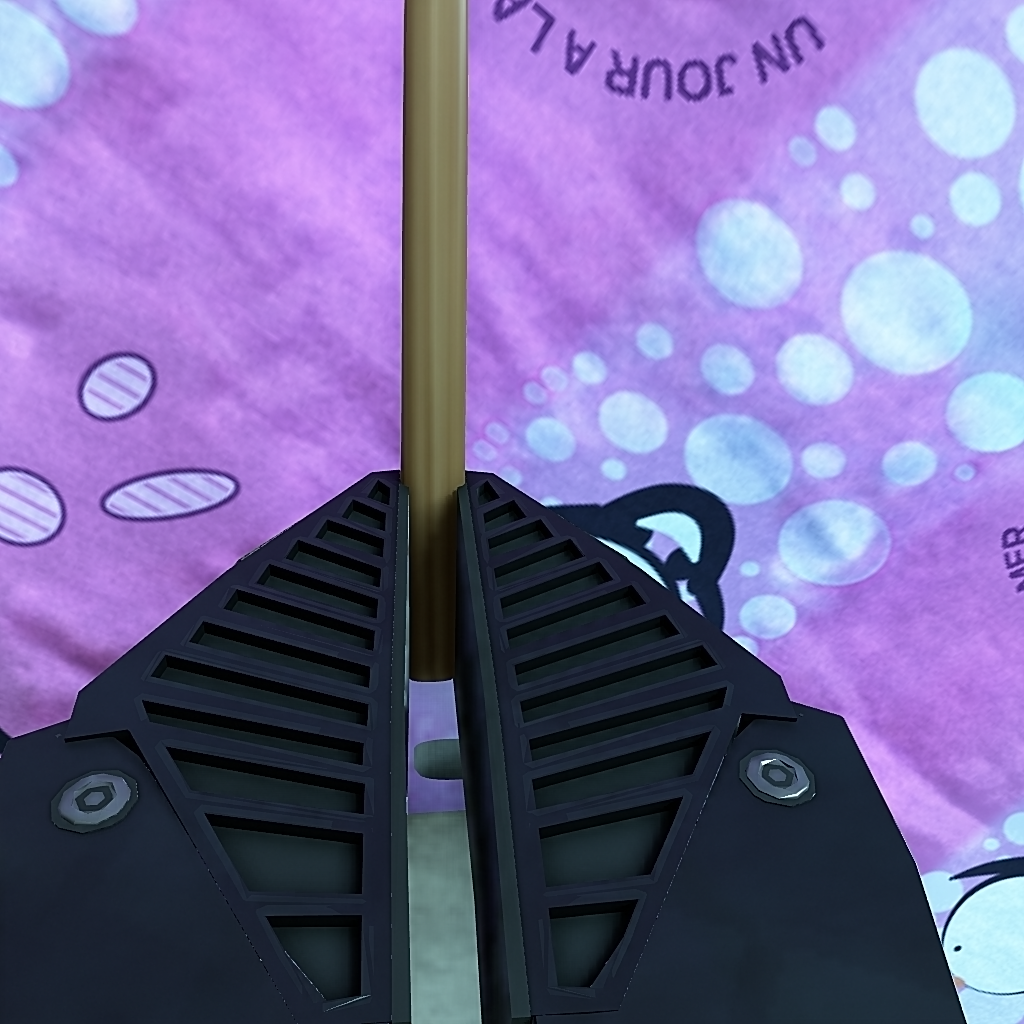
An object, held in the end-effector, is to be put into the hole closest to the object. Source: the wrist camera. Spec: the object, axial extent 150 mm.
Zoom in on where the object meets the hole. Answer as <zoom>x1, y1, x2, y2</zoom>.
<zoom>270, 460, 640, 830</zoom>
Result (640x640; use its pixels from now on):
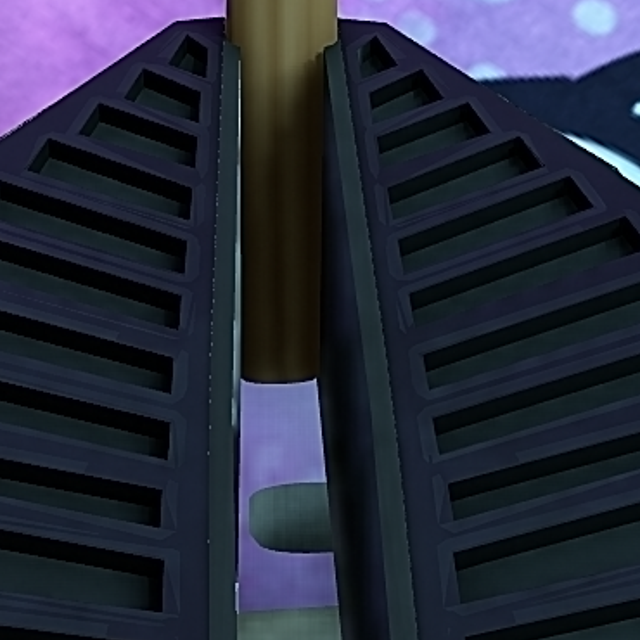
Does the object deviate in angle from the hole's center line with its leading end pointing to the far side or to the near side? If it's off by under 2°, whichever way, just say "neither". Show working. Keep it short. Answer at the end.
Leading end at [279, 373]
20 mm back along its center line: [280, 113]
If it were straight, that would be at [280, 122]
The difference has a component of 9.8 px to the far side
At about 6.66 px/mm, that's 9.8 / 6.66 = 1.5 mm
Its back end leans asin(1.5 / 20) = 4° that way, so its leading end points to the near side
Final answer: near side
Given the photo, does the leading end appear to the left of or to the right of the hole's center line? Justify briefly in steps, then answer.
Leading end at [279, 373], hole at [317, 516]
Gap along the axis ≈ 12.6 mm
Pushed straight in, it lands at [278, 513]
Its miss has a component of 39.0 px left
Scale that way ≈ 13.45 px/mm
Offset = 39.0 / 13.45 = 2.9 mm
Final answer: left
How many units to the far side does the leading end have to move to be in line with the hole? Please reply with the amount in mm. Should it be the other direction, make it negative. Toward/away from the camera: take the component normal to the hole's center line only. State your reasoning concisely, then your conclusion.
Leading end at [279, 373], hole at [317, 516]
Gap along the axis ≈ 12.6 mm
Pushed straight in, it lands at [278, 513]
Its miss has a component of 3.7 px to the far side
Scale that way ≈ 8.89 px/mm
Offset = 3.7 / 8.89 = 0.4 mm
Final answer: -0.4
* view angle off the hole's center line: 50°
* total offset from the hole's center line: 2.9 mm
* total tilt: 4°
